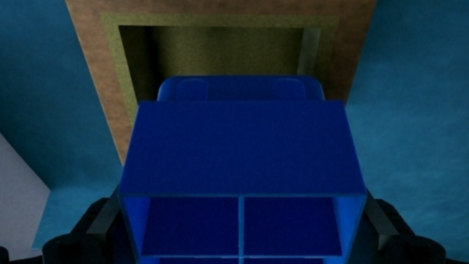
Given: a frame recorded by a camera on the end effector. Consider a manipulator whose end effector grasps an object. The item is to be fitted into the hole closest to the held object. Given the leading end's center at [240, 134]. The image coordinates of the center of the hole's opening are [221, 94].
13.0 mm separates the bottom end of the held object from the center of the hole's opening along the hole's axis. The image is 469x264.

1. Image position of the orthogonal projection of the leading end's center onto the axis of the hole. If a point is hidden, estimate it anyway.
[219, 120]
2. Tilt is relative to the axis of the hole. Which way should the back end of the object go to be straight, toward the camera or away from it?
Away from the camera, by 9.3°.
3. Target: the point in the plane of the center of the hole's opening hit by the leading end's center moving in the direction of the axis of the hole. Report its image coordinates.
[241, 109]
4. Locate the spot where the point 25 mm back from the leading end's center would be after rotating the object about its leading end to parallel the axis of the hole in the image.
[239, 192]
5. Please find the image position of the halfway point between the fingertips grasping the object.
[241, 212]
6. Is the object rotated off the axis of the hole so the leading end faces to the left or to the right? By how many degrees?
0.8° left
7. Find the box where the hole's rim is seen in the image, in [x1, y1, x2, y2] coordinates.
[117, 25, 321, 145]
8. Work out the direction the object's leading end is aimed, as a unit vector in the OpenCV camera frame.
[0.01, -0.67, 0.74]
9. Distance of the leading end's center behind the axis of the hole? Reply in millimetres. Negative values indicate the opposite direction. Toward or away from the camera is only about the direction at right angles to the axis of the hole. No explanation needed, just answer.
8.7
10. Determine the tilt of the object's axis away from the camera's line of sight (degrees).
44.4
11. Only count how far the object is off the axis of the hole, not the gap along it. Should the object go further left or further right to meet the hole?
left
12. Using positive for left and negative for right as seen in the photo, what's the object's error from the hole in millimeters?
-8.1 mm
